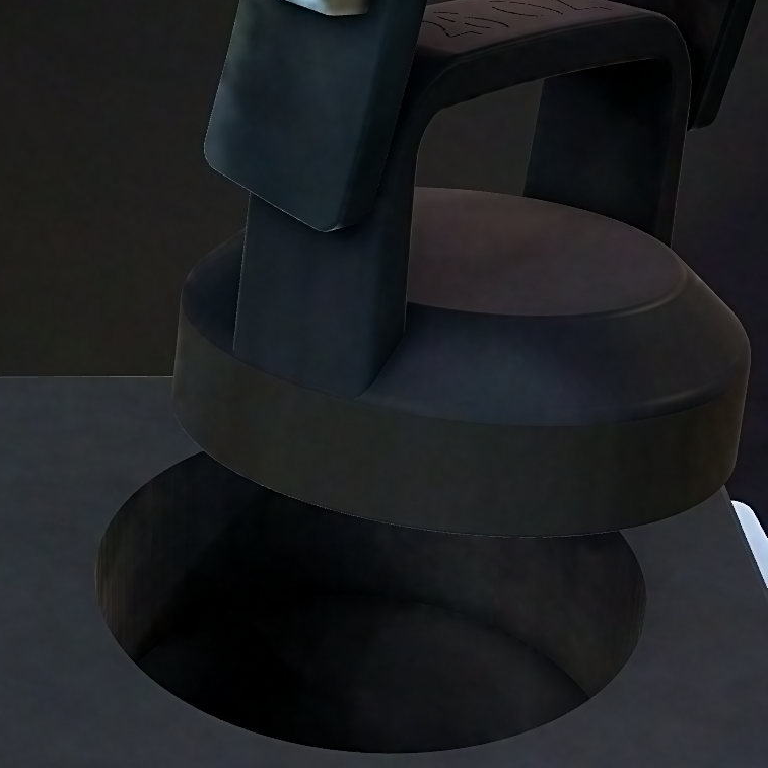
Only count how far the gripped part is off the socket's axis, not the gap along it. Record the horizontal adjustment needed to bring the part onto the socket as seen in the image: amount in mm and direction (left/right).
9.7 mm left
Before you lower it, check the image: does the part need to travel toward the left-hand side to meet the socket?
Yes
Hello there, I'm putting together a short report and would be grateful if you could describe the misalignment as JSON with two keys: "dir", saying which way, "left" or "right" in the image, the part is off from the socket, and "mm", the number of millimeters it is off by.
{"dir": "right", "mm": 9.7}
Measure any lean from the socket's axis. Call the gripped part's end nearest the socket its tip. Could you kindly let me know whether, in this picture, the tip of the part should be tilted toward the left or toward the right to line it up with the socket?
The tip should be tilted toward the right.
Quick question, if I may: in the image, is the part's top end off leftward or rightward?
It is off 2° rightward.
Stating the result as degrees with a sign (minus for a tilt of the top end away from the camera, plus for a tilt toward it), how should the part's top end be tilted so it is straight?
+11°
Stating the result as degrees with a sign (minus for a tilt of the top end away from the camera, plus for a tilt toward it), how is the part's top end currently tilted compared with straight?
-11°
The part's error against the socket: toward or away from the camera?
Toward
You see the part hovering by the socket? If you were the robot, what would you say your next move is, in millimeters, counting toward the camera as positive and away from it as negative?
-6.7 mm
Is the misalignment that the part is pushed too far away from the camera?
No
